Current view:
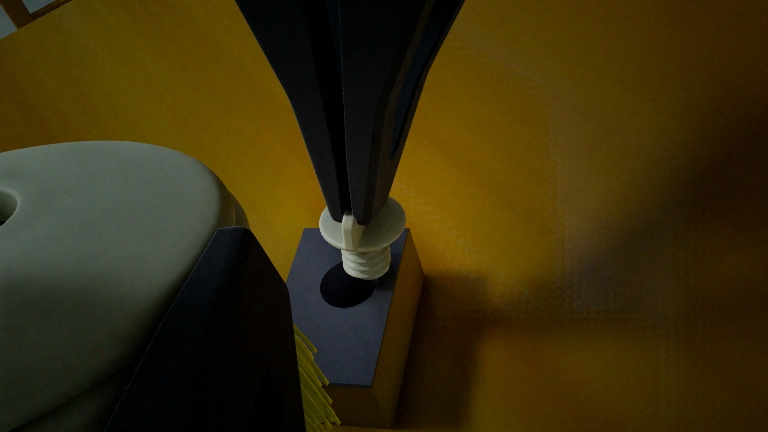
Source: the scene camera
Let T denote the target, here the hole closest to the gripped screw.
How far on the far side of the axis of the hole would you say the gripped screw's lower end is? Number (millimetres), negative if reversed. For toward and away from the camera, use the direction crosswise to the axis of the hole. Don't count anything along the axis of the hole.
0

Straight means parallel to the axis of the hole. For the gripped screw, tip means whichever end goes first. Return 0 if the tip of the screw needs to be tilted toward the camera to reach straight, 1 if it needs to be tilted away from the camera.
1

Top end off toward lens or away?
away

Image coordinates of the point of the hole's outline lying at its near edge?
(357, 304)

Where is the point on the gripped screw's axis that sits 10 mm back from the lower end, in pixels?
(363, 236)

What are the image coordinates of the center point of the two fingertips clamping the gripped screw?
(359, 215)

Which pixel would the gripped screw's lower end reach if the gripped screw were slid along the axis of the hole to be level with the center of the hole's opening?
(369, 272)
